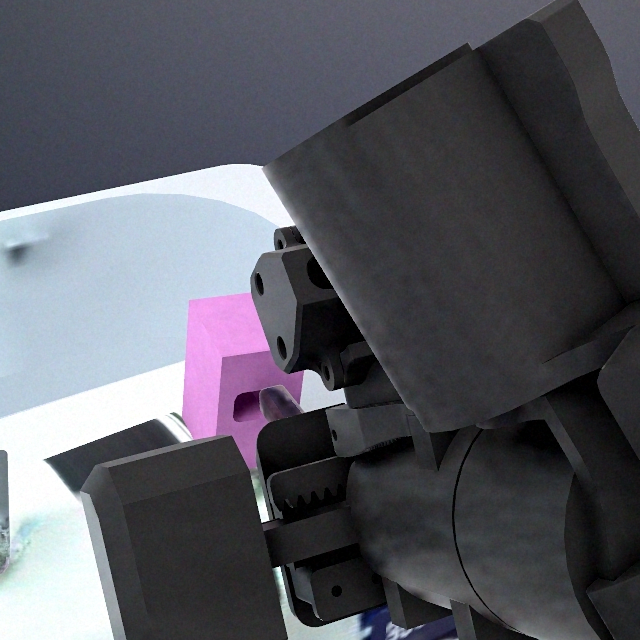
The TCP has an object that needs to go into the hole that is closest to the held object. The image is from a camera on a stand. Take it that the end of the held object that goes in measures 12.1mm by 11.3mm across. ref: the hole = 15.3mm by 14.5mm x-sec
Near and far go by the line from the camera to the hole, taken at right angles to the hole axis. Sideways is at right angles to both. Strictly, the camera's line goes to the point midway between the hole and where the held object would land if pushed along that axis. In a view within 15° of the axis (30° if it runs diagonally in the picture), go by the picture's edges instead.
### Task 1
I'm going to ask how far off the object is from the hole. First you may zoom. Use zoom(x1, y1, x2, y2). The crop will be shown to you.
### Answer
zoom(200, 340, 320, 460)
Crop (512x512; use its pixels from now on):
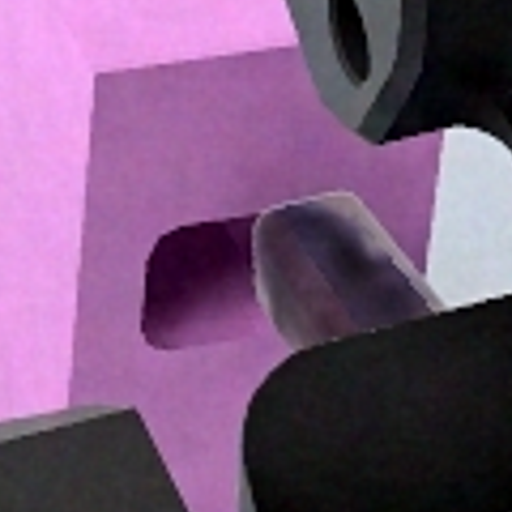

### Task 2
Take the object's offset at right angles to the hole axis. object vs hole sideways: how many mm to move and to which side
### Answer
8.2 mm, left

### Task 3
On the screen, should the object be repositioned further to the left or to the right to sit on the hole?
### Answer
It should be repositioned further to the left.

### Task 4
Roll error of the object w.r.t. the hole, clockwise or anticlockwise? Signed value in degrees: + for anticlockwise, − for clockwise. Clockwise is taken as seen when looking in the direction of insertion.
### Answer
+6

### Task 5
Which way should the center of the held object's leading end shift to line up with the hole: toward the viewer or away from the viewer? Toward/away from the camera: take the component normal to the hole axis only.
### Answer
Away

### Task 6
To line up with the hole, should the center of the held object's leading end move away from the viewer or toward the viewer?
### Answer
Away

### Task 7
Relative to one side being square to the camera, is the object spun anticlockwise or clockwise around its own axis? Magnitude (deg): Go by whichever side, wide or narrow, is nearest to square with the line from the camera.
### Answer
Clockwise, 27°

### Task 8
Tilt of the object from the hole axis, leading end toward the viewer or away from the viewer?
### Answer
Away

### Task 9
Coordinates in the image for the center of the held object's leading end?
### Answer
(301, 241)

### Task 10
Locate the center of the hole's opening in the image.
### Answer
(221, 281)

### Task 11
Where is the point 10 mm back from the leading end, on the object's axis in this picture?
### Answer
(341, 295)

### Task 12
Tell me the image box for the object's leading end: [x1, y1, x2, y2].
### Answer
[245, 179, 356, 302]

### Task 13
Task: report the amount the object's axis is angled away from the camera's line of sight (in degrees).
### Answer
37°

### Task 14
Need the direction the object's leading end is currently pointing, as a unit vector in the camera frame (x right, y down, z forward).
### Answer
[-0.38, -0.44, 0.81]

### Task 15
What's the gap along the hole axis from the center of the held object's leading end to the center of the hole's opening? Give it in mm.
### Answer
7.0 mm

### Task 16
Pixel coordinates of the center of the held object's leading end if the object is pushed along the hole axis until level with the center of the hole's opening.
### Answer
(274, 196)
